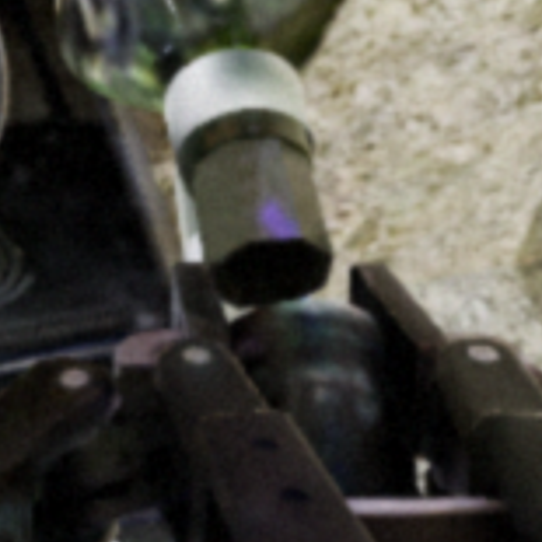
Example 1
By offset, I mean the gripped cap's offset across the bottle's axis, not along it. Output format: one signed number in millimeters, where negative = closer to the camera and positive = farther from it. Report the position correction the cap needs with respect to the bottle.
-3
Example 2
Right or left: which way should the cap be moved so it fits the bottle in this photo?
left
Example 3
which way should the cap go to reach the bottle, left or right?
left
